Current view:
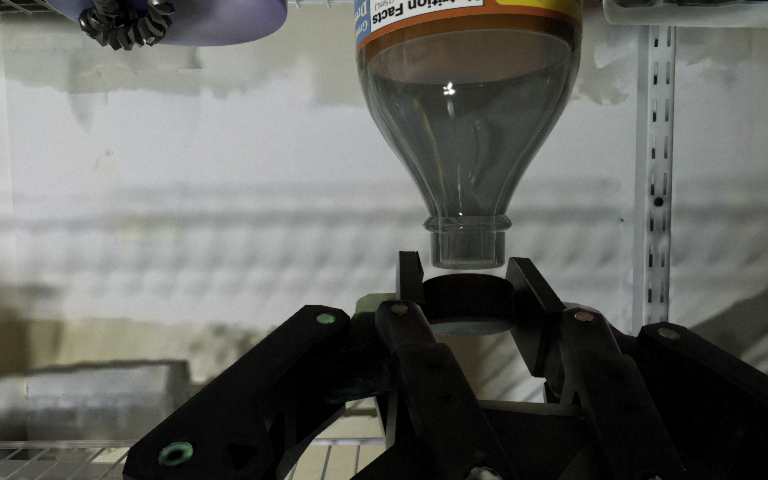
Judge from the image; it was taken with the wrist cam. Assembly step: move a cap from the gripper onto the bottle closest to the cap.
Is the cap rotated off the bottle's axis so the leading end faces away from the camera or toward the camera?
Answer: Away
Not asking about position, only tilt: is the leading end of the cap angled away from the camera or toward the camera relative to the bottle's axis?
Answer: Away
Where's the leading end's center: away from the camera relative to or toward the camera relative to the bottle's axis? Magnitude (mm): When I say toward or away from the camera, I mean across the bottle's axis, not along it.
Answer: Unclear from this view: probably between 11 mm toward and 1 mm away. I'd look again from closer, or from another side.
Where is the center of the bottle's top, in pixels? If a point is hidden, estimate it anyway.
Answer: [466, 265]
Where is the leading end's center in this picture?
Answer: [465, 288]
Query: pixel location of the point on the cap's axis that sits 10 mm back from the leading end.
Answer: [466, 318]
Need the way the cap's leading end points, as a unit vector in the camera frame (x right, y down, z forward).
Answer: [0.04, -0.92, 0.39]
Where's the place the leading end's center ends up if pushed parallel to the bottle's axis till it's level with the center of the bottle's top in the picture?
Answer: [465, 266]
